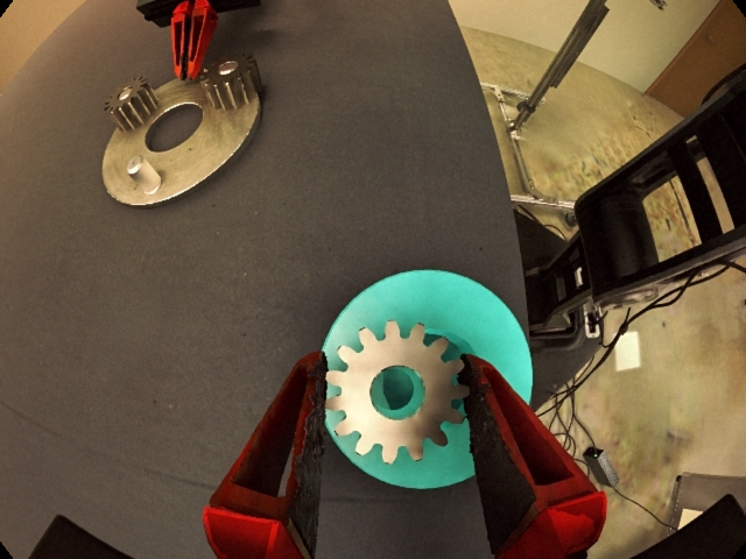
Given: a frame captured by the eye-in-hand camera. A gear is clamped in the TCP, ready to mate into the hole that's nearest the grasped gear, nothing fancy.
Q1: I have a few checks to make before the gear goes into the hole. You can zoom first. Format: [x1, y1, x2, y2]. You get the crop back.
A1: [170, 199, 530, 559]
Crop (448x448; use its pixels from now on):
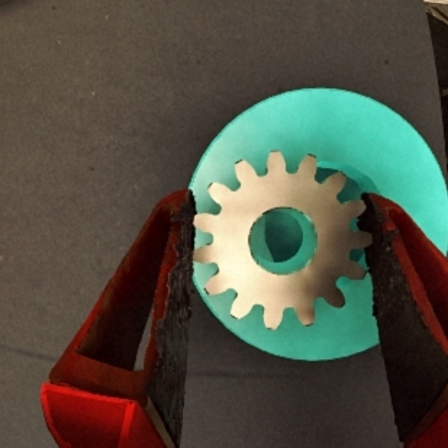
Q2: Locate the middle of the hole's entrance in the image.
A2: (329,225)
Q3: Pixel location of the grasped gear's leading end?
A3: (276,236)
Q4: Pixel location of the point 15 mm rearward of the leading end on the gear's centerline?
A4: (280,239)
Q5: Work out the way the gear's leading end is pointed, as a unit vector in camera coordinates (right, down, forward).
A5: [0.00, 0.31, 0.95]
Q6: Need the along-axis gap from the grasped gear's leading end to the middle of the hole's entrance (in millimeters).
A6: 16.3 mm
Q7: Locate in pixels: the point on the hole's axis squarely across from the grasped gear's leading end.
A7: (343,226)
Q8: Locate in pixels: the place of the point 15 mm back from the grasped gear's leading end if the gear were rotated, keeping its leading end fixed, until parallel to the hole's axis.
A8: (284,240)
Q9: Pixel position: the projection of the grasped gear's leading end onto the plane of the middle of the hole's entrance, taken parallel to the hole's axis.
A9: (270,234)
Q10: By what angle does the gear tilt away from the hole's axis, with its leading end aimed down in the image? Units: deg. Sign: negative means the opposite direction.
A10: +1
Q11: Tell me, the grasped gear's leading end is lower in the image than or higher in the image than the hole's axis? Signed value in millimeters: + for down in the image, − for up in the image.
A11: +2.4
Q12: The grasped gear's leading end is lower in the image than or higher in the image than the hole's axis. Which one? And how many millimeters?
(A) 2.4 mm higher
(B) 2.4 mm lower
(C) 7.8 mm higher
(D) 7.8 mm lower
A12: B
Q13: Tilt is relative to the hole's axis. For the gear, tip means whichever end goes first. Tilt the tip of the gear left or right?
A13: Left
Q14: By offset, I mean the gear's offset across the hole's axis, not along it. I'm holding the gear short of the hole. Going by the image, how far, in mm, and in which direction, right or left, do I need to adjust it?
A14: 20.1 mm, right
